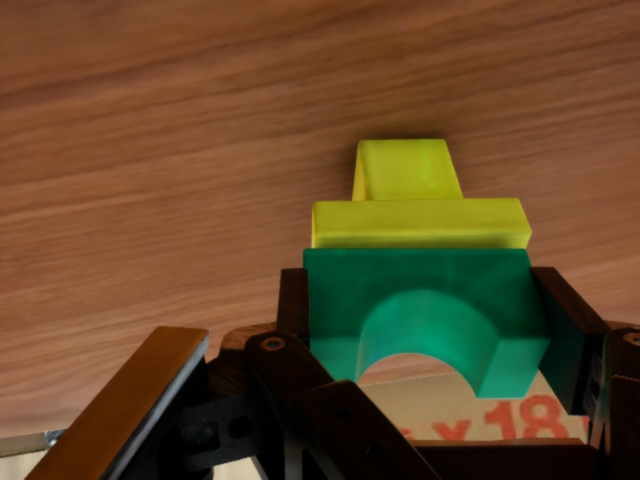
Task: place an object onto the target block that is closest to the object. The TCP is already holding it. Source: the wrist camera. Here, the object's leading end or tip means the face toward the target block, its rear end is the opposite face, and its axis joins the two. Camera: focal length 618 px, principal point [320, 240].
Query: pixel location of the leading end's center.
[408, 281]
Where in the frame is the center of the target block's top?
[418, 268]
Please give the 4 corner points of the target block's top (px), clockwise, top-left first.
[314, 235], [535, 231], [508, 297], [312, 302]
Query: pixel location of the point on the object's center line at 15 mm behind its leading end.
[415, 323]
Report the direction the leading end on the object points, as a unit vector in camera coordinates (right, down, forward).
[-0.02, -0.73, 0.69]
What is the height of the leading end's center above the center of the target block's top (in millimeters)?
4
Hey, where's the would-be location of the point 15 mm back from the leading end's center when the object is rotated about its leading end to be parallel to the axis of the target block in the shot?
[416, 323]
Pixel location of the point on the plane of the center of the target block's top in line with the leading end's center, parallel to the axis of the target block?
[406, 271]
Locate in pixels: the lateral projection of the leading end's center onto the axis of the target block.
[420, 278]
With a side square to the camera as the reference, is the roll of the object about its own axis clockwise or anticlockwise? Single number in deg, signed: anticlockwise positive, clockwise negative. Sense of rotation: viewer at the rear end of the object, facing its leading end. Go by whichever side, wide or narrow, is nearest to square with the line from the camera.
-13
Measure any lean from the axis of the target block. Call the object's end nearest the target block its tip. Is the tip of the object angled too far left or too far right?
Too far right
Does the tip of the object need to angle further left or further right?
Further left
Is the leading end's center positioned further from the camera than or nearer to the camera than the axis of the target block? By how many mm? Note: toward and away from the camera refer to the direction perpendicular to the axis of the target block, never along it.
0 mm
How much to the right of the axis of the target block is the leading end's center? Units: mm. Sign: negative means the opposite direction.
-3
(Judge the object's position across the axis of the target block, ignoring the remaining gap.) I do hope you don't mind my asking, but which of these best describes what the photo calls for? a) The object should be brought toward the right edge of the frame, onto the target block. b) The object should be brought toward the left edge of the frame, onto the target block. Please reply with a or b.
a
